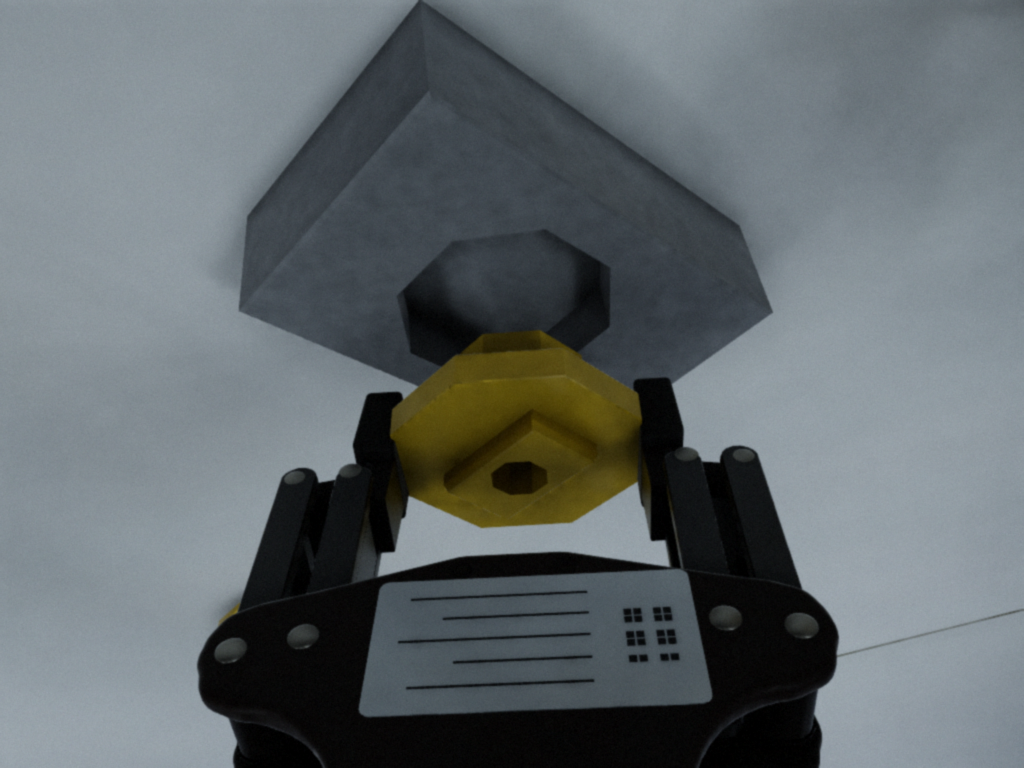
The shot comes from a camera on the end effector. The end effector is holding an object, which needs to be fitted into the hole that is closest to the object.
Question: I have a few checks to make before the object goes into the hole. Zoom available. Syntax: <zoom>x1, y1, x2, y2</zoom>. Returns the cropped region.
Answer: <zoom>310, 90, 760, 540</zoom>
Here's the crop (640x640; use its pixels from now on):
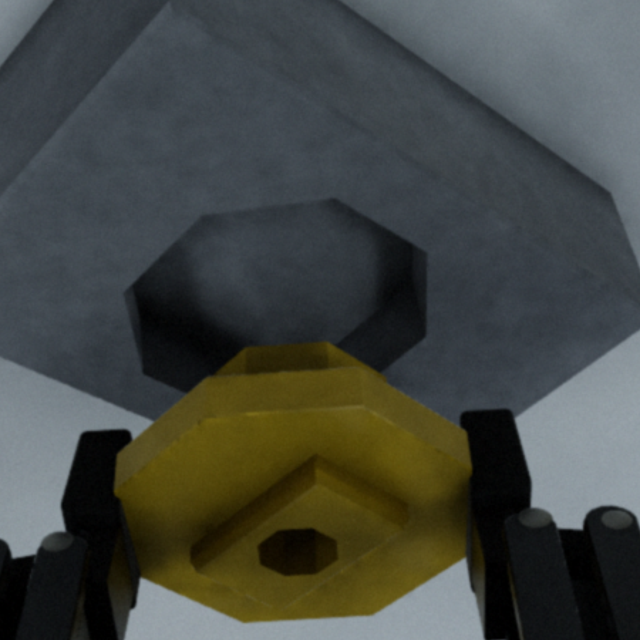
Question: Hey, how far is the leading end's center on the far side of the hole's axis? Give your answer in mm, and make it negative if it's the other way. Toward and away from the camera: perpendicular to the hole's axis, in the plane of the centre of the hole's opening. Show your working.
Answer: Leading end at x=293, y=408, hole at x=280, y=315
Gap along the axis ≈ 16.7 mm
Pushed straight in, it lands at x=281, y=326
Its miss has a component of 10.8 px further from the camera
Scale that way ≈ 4.3 px/mm
Offset = 10.8 / 4.3 = 2.5 mm
Answer: 2.5
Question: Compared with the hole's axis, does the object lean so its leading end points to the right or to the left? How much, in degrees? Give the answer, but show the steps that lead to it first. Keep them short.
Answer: Leading end at x=293, y=408
20 mm back along its center line: x=296, y=514
If it were straight, that would be at x=309, y=518
The difference has a component of 12.4 px to the left
At about 7.13 px/mm, that's 12.4 / 7.13 = 1.7 mm
Its tail end leans asin(1.7 / 20) = 5° that way, so its leading end points to the right
Answer: Right, 5°
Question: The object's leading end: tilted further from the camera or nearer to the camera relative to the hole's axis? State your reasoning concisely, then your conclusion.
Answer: If it were straight, the object would be seen about 52° from end-on
It's seen about 48° from end-on
Its tail end leans 52 - 48 = 4° nearer to the camera, so its leading end points further from the camera
Answer: Further
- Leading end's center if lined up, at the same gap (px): x=292, y=397
